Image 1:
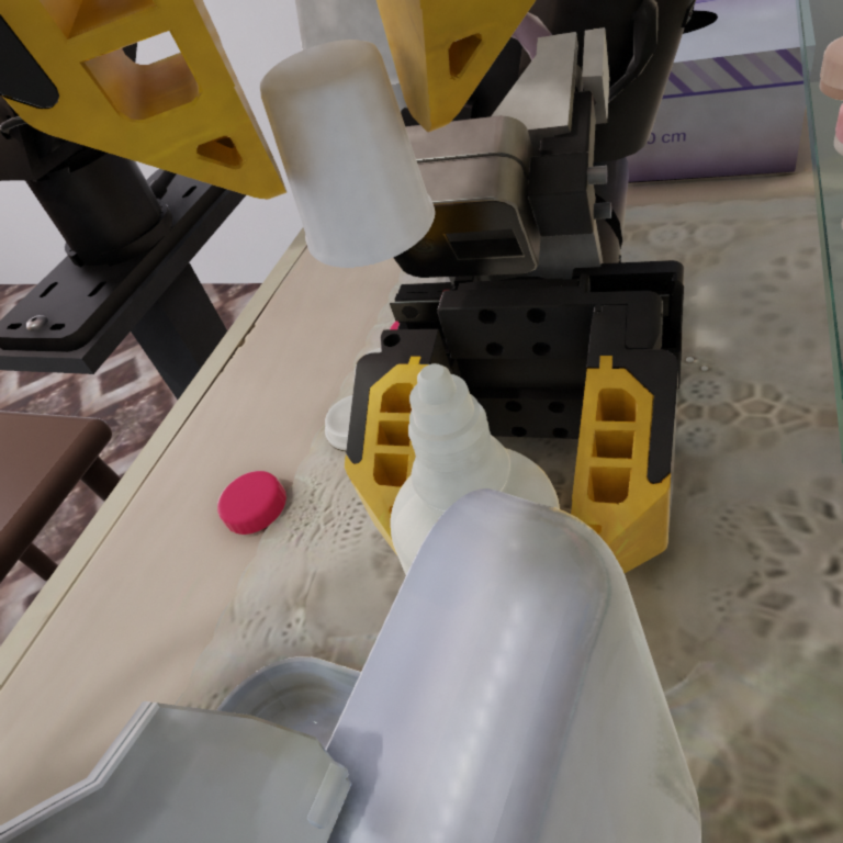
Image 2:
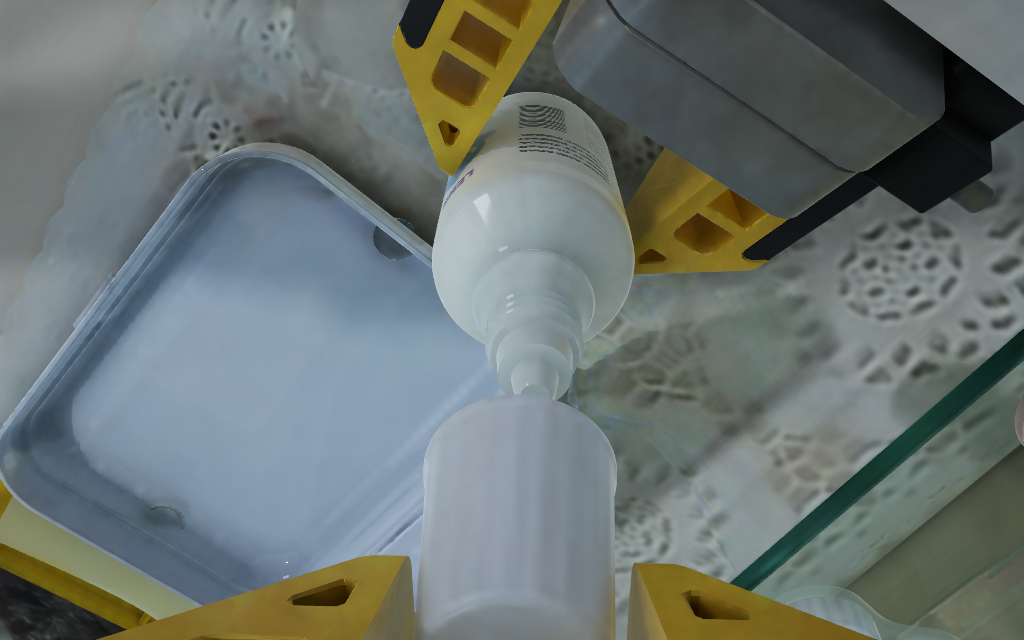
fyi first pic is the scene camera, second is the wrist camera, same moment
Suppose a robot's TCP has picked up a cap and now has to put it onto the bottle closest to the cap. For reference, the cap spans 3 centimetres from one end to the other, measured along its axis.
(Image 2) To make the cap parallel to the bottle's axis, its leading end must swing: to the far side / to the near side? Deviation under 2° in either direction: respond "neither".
neither

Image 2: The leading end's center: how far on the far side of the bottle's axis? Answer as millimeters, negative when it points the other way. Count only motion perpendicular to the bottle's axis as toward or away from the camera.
-8.9

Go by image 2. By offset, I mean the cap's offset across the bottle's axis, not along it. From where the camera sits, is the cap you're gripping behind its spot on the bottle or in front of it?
In front

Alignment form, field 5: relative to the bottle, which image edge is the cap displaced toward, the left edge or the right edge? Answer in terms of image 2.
Left edge

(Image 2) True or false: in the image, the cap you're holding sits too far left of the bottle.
True
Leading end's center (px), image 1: [371, 228]
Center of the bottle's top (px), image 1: [431, 371]
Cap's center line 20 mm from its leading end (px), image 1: [337, 126]
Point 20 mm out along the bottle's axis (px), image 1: [408, 294]
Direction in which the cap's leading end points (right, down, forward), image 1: [0.23, 0.67, 0.70]
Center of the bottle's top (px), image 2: [535, 396]
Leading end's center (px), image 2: [520, 471]
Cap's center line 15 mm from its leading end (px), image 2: [517, 556]
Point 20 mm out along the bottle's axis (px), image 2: [534, 473]
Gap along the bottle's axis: 30.6 mm
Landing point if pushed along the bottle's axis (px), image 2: [523, 350]
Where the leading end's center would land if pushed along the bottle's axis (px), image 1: [411, 351]

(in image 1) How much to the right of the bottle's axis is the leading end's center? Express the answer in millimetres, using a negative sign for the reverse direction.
-2.9

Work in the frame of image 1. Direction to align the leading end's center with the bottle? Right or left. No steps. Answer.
Right
